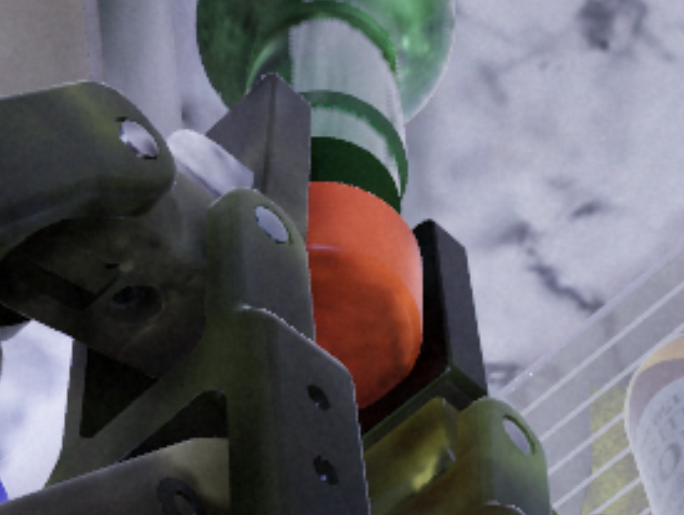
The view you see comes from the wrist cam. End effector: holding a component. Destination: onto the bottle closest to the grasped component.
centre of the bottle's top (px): [319, 212]
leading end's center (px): [320, 266]
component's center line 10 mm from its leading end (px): [316, 312]
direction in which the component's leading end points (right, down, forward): [0.09, -0.54, 0.84]
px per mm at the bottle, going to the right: 7.2
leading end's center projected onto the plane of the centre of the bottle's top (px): [321, 213]

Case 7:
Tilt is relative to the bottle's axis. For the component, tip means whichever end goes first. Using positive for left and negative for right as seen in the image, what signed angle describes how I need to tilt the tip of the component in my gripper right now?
2°

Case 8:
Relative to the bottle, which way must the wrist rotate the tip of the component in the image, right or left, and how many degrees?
Left, 2 degrees

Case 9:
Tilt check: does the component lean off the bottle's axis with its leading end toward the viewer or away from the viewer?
toward

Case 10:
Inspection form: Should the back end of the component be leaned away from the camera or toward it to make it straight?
The back end should be leaned 7° toward the camera.
